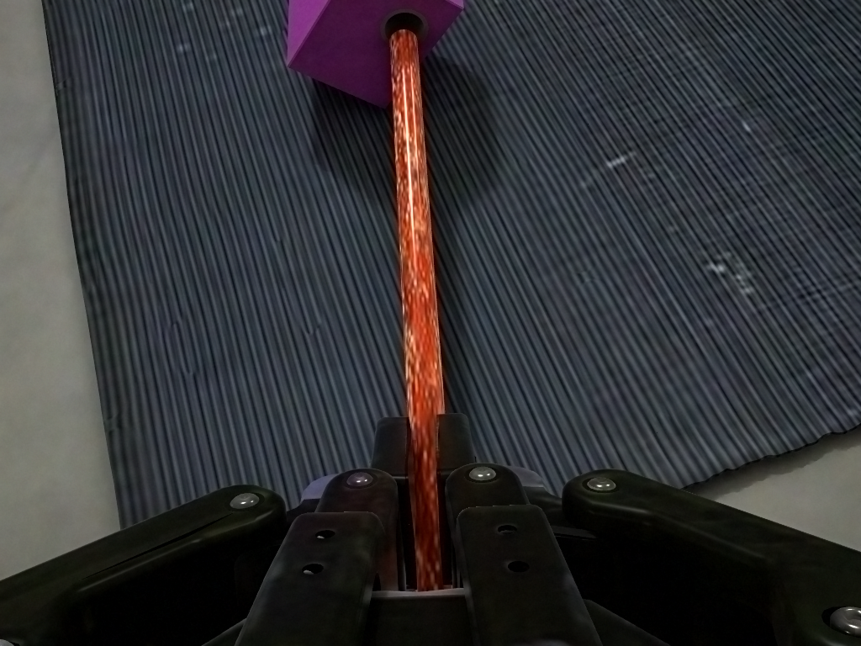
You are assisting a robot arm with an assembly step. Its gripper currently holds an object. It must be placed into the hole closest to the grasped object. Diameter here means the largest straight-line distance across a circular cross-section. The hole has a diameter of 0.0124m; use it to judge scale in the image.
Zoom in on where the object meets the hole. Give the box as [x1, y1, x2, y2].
[350, 0, 460, 110]
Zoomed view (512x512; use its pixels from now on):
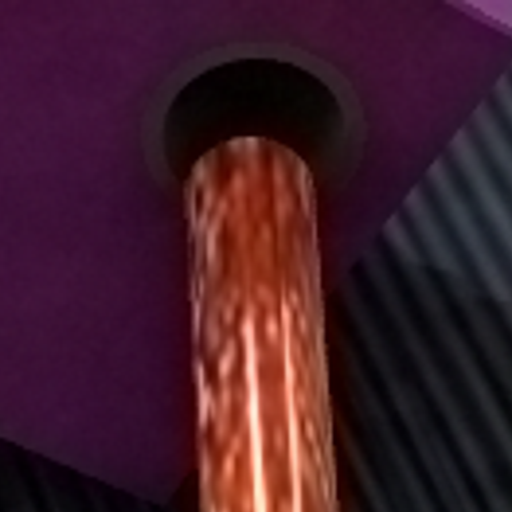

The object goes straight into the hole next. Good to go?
Not yet. Shift the object 2.4 mm towards the camera. Then slide it straight in.

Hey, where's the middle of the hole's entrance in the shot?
[254, 137]

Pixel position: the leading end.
[249, 186]

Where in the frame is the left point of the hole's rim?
[162, 144]

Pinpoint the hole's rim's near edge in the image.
[248, 58]

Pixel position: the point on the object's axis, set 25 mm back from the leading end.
[265, 444]

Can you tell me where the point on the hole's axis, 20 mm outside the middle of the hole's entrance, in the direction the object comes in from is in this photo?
[270, 342]

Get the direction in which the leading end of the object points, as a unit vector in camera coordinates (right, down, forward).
[-0.06, -0.85, 0.53]

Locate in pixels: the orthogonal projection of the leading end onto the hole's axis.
[255, 157]

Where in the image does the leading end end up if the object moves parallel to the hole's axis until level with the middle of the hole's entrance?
[247, 166]

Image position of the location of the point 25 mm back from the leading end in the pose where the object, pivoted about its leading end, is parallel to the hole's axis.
[269, 448]
